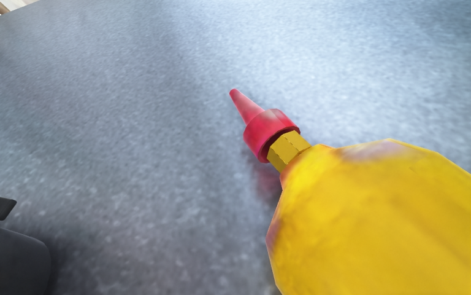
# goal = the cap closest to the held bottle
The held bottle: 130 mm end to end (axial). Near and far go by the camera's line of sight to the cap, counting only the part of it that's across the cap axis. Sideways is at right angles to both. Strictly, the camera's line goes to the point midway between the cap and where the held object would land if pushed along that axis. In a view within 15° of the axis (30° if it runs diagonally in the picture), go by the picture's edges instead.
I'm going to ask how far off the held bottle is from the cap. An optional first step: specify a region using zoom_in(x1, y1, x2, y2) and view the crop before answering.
zoom_in(210, 60, 420, 270)
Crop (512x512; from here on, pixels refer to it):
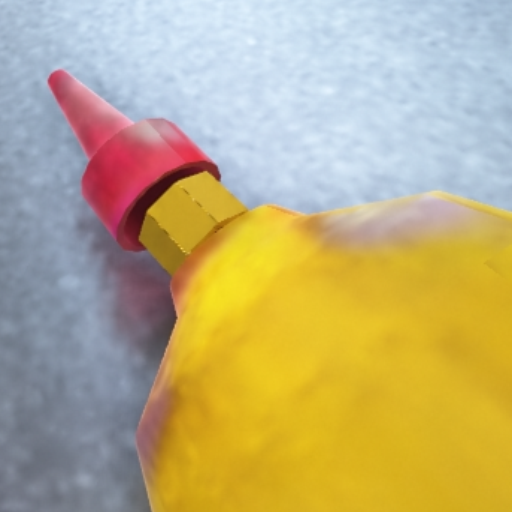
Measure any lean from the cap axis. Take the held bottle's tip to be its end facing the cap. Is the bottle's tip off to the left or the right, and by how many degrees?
The left, 4°
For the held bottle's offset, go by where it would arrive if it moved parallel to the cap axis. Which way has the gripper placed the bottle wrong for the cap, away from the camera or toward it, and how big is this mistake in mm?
Toward the camera, 2 mm.
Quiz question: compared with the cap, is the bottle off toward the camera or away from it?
Toward it
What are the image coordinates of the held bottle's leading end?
(179, 211)
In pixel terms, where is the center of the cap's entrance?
(168, 207)
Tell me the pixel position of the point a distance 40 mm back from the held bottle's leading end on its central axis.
(398, 433)
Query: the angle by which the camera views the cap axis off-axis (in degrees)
61°
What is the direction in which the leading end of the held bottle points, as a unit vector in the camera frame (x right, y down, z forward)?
[-0.52, -0.64, 0.57]
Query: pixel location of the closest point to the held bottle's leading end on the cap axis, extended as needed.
(178, 219)
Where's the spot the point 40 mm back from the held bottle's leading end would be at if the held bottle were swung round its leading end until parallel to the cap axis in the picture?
(377, 449)
